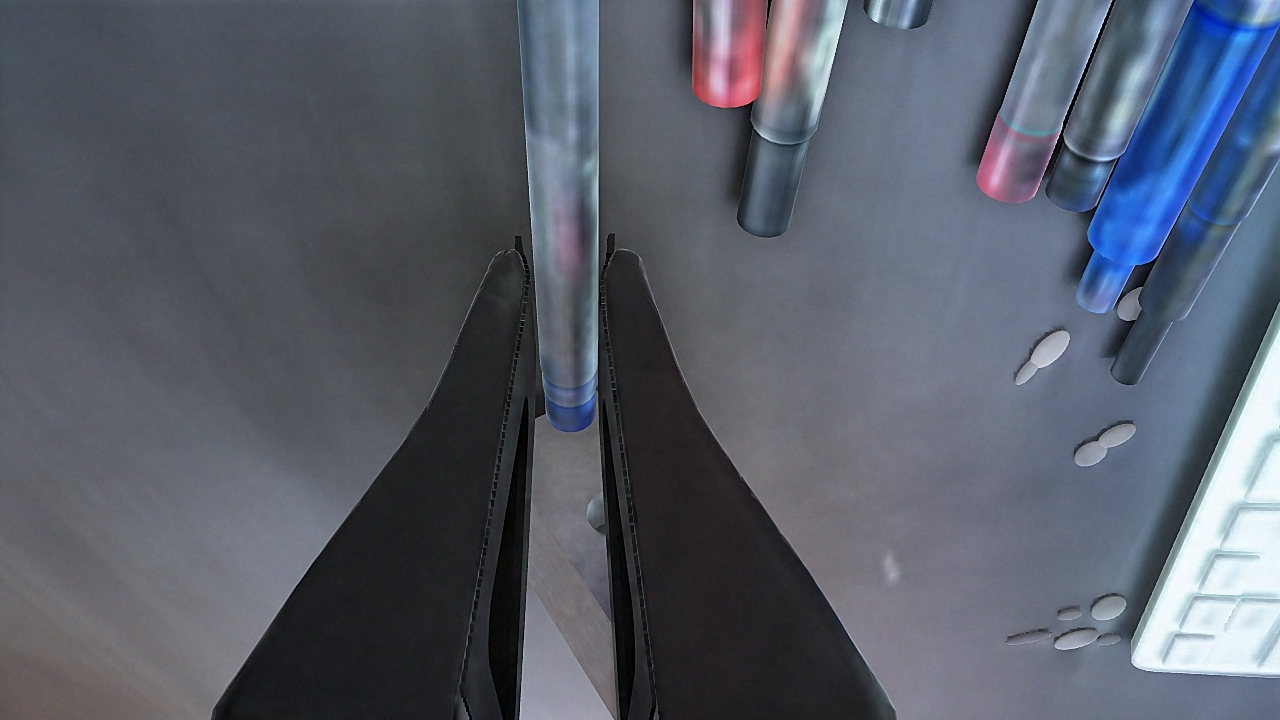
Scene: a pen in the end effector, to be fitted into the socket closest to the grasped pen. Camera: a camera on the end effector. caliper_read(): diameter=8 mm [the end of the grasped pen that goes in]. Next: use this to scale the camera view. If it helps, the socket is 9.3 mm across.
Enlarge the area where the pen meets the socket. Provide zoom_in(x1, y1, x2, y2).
zoom_in(350, 330, 720, 700)
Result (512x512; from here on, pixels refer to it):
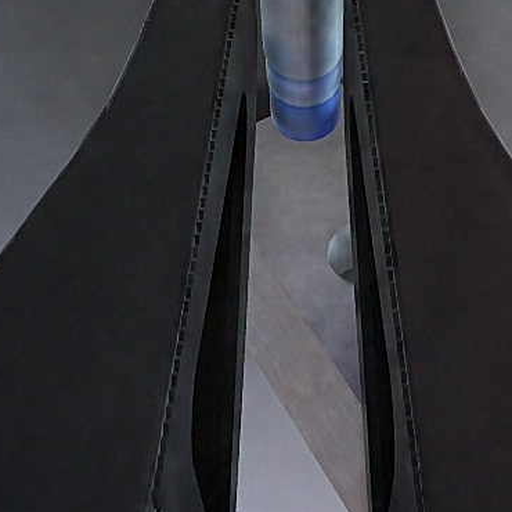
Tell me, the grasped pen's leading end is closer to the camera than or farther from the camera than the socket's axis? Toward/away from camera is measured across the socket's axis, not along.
farther
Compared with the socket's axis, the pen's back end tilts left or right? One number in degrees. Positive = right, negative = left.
0
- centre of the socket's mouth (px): (366, 252)
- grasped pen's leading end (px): (305, 116)
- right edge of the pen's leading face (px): (339, 116)
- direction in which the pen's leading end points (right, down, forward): [-0.03, 0.64, 0.77]
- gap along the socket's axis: 22 mm
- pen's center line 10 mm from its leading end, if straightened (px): (303, 59)
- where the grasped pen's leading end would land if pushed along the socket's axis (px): (308, 225)
